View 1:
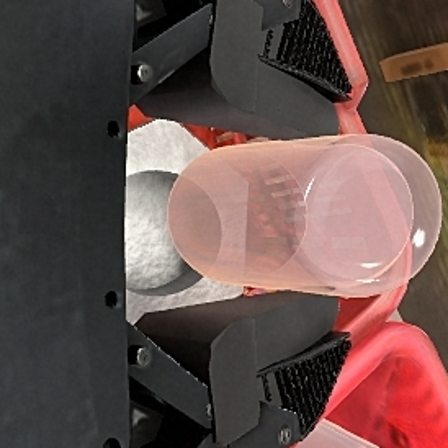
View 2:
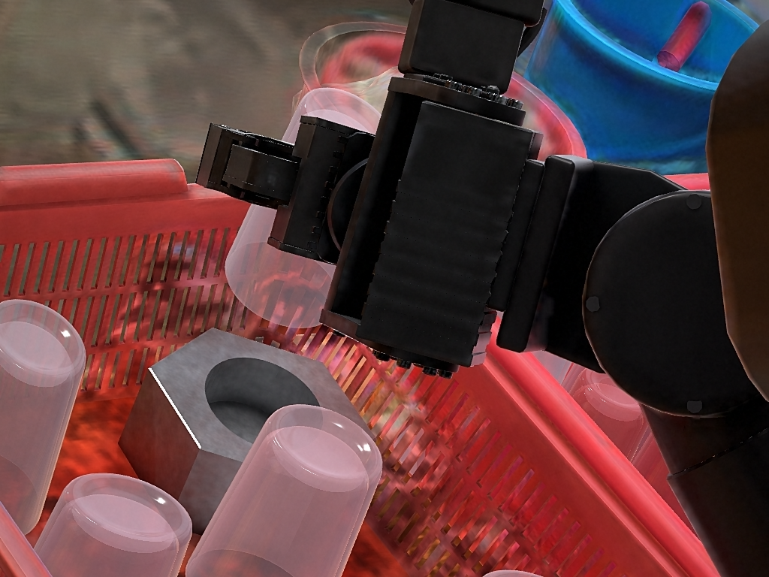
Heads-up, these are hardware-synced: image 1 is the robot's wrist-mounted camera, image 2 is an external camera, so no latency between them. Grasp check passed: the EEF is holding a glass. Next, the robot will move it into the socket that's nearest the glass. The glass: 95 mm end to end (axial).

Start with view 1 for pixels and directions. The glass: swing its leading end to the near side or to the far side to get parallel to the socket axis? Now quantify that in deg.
Near side, 2°
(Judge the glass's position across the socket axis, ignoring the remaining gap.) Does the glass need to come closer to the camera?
Yes.
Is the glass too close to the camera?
No.
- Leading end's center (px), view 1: [241, 214]
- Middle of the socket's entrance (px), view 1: [158, 233]
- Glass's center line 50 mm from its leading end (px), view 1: [301, 216]
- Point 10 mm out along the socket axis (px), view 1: [164, 234]
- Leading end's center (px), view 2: [281, 284]
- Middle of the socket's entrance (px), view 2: [264, 403]
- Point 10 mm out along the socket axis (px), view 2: [271, 386]
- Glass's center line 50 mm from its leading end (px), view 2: [318, 199]
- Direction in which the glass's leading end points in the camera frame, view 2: [-0.35, 0.77, 0.54]
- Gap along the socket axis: 5.26 cm
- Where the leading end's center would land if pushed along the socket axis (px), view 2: [243, 372]
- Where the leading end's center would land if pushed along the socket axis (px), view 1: [195, 212]
